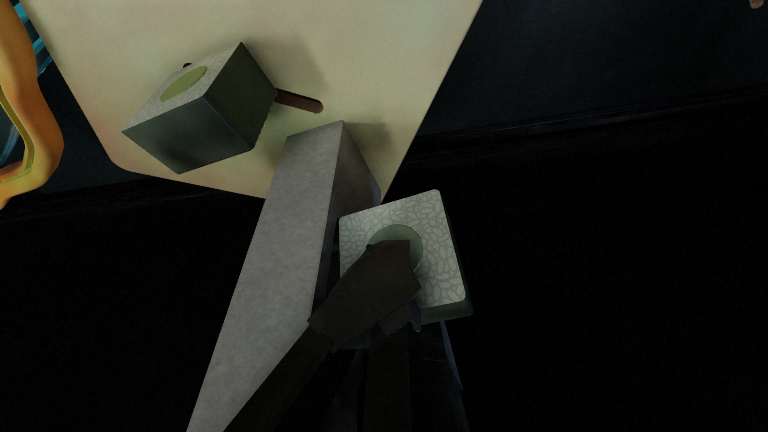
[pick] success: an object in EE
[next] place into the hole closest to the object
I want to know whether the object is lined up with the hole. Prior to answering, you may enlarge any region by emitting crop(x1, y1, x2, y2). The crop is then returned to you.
crop(310, 130, 530, 350)
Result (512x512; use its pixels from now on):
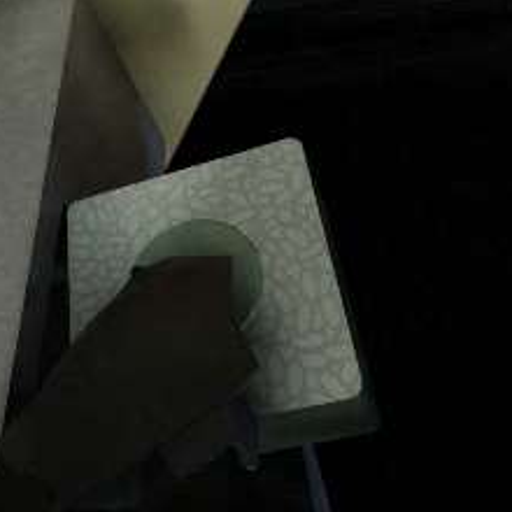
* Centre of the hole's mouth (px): (81, 343)
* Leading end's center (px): (101, 338)
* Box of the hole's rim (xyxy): [26, 201, 118, 492]
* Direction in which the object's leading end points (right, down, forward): [-0.93, 0.27, 0.24]
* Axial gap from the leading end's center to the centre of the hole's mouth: 3.6 mm
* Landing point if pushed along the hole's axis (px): (79, 341)
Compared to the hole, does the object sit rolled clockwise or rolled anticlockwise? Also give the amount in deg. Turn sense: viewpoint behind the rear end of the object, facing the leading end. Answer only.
6.8° anticlockwise
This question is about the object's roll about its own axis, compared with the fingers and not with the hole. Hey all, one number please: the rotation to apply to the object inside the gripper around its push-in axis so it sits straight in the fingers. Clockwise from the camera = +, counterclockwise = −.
2.1°
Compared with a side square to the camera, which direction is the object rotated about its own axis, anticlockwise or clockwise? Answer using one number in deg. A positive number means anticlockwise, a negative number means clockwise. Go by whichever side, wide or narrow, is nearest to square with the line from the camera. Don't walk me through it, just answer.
-22.7
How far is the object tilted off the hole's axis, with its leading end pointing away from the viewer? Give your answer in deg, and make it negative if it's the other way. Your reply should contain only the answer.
-0.9
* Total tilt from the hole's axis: 5.2°
